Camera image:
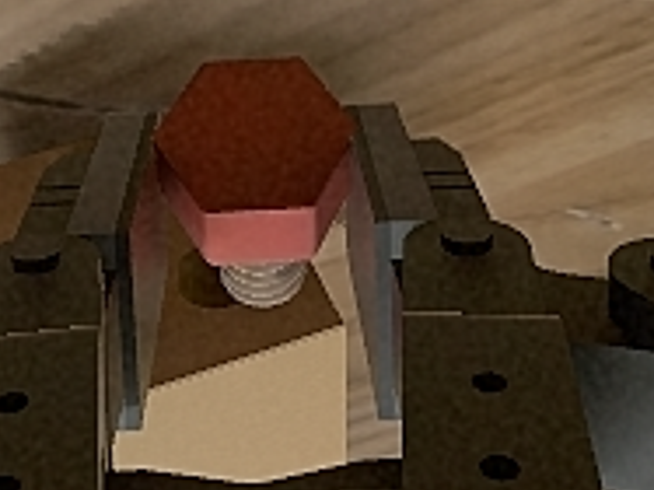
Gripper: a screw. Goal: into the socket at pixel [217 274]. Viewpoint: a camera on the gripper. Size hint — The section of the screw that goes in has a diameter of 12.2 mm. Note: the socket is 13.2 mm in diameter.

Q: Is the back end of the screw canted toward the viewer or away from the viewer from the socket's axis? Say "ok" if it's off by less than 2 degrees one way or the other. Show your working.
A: If it were straight, the screw would be seen about 42° from end-on
It's seen about 28° from end-on
Its back end leans 42 - 28 = 14° toward the viewer, so its leading end points away from the viewer
So: Toward

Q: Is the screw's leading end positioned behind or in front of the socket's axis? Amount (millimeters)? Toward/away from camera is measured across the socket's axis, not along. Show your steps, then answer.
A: Leading end at [263, 268], socket at [217, 274]
Gap along the axis ≈ 12.9 mm
Pushed straight in, it lands at [266, 331]
Its miss has a component of 60.4 px toward the viewer
Scale that way ≈ 5.33 px/mm
Offset = 60.4 / 5.33 = 11.3 mm
So: In front, 11.3 mm
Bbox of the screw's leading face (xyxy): [220, 229, 306, 309]
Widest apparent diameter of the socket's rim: 86 px
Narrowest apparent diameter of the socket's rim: 66 px
